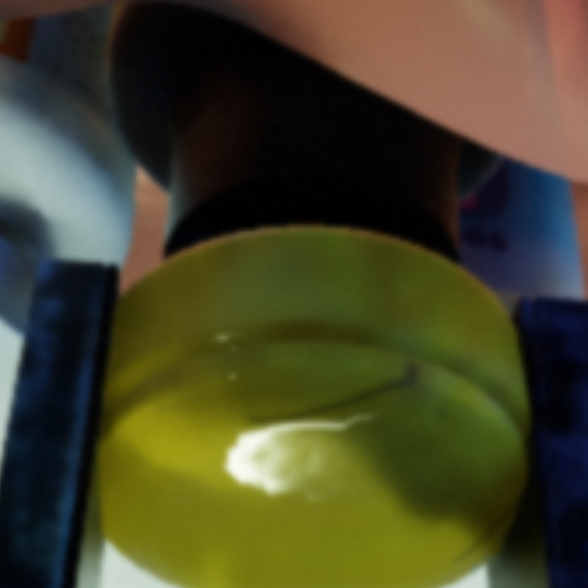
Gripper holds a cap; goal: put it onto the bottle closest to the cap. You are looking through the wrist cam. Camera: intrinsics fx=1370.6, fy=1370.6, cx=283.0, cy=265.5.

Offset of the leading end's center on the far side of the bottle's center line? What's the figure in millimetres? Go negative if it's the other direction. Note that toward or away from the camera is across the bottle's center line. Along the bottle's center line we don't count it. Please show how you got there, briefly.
Leading end at [308, 374], bottle at [310, 273]
Gap along the axis ≈ 17.3 mm
Pushed straight on, it lands at [312, 232]
Its miss has a component of 40.8 px nearer to the camera
Scale that way ≈ 5.97 px/mm
Offset = 40.8 / 5.97 = 6.8 mm
Final answer: -6.8

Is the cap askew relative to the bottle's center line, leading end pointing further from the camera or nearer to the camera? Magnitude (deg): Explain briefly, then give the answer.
Leading end at [308, 374]
10 mm back along its center line: [307, 462]
If it were straight, that would be at [305, 467]
The difference has a component of 4.7 px nearer to the camera
At about 5.57 px/mm, that's 4.7 / 5.57 = 0.8 mm
Its tail end leans asin(0.8 / 10) = 5° that way, so its leading end points further from the camera
Final answer: further, 5 degrees
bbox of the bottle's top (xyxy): [163, 174, 459, 357]
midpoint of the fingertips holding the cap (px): [308, 331]
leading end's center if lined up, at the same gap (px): [306, 412]
